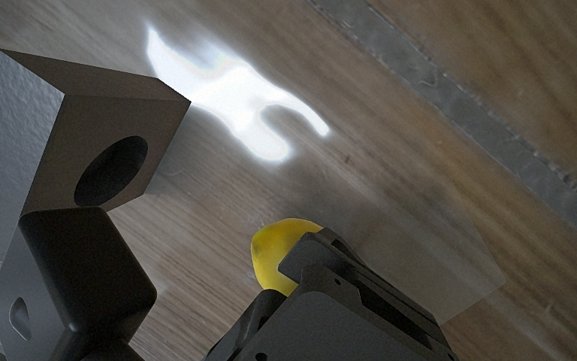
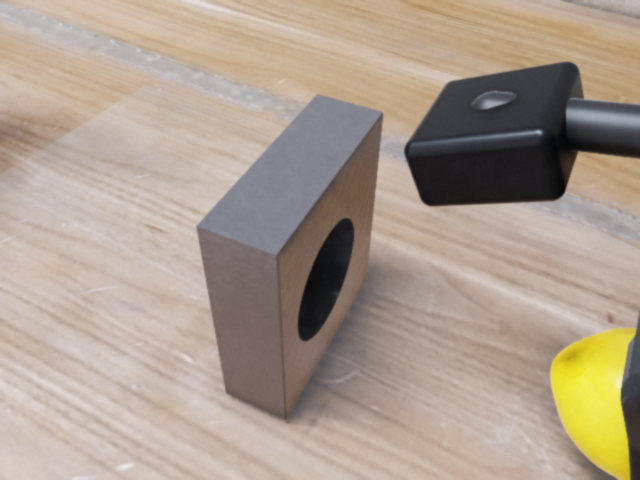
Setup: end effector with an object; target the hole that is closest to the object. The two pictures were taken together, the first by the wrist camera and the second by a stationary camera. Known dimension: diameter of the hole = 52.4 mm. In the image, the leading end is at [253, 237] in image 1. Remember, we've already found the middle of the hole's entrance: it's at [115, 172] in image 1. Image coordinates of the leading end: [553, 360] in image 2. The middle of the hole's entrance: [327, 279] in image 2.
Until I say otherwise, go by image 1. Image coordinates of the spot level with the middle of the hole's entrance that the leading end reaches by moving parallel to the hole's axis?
[133, 156]
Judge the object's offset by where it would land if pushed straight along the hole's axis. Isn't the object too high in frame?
Yes
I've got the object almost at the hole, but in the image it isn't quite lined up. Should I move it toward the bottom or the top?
bottom
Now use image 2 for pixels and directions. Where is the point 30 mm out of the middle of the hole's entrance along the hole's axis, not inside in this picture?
[398, 305]
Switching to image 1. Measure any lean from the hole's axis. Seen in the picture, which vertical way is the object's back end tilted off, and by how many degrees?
Up, 5°
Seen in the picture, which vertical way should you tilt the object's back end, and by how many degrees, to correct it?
Down, 5°
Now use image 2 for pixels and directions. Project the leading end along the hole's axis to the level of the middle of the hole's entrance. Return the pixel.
[336, 280]
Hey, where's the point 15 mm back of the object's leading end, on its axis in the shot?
[591, 379]
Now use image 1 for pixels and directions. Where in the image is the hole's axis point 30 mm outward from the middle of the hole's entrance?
[157, 200]
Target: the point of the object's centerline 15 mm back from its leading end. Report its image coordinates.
[272, 247]
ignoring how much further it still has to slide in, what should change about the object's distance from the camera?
make it closer
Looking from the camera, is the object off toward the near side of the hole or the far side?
Far side
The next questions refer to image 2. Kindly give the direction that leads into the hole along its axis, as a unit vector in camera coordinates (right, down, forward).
[-0.90, -0.32, 0.30]
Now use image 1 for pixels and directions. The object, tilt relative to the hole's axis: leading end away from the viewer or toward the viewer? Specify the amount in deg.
Toward, 9 degrees
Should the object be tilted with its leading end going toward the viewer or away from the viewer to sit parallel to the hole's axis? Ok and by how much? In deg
Away, 9 degrees
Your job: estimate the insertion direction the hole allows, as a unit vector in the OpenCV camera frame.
[-0.82, -0.57, -0.05]
